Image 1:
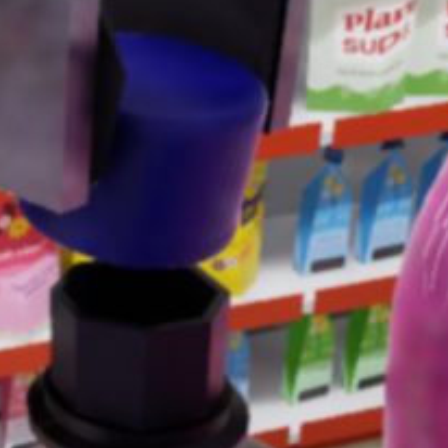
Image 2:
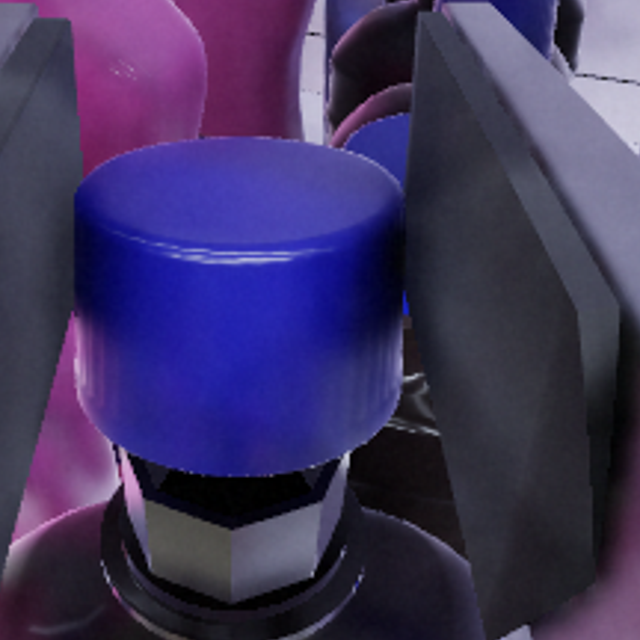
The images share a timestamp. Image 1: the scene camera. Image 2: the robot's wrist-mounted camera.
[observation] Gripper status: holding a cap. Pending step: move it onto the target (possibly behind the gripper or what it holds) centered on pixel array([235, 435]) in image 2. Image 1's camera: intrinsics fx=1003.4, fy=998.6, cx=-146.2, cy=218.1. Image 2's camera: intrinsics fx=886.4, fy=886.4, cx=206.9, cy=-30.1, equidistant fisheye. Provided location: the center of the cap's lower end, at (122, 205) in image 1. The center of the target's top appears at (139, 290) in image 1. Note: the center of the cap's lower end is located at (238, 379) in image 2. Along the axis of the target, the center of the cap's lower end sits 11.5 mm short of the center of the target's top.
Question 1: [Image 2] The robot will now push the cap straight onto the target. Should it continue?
No. Tilt the cap's top 13 degrees towards the camera, pivoting on its lower end. Shift the cap 3.0 mm away from the camera. Then guide it straight on.
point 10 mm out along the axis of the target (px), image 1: (142, 222)
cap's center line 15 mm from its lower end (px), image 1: (147, 103)
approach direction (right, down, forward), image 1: [0.08, 0.92, 0.38]
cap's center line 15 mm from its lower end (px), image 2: (239, 227)
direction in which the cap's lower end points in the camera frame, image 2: [0.01, 0.99, 0.12]
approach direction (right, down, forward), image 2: [0.01, 0.94, 0.34]
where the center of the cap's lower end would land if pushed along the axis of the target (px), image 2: (237, 458)
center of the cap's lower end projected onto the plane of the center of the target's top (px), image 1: (120, 284)
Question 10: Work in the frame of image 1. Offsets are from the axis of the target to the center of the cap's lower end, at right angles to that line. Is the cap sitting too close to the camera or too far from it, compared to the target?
Too far
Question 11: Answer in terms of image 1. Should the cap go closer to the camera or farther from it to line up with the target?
Closer
